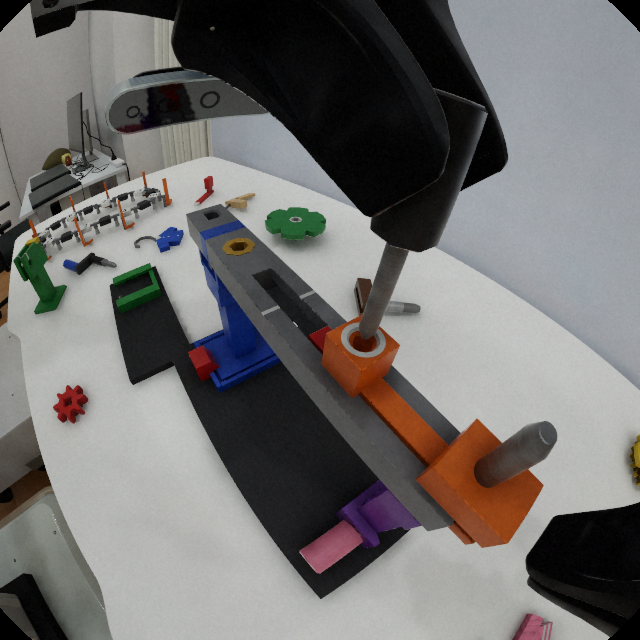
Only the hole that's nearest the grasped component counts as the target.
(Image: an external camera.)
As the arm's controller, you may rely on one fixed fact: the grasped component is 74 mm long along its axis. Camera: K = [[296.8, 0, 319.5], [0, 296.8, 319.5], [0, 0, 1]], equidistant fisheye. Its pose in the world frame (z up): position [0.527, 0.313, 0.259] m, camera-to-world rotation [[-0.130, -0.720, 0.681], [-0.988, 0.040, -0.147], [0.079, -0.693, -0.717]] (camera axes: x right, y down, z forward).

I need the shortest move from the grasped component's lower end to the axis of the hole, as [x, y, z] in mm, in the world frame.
[0.0, 0.1, 0.0]
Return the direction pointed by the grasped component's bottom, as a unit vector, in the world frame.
[0.06, 0.04, -1.00]
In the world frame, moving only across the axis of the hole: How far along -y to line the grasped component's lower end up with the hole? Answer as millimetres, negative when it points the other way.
-0.1
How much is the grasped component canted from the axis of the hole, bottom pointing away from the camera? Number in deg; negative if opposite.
2.0
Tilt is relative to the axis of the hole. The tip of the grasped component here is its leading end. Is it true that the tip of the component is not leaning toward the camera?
Yes
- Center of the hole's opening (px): x=363, y=339
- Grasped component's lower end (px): x=364, y=337
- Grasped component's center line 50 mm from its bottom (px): x=414, y=196
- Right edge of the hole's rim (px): x=378, y=343
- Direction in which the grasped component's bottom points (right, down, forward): [-0.12, 0.65, 0.75]
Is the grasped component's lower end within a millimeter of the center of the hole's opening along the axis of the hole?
Yes
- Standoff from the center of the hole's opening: 0.7 mm
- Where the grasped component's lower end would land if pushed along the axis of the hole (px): x=363, y=339
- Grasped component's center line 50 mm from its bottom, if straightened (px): x=402, y=189
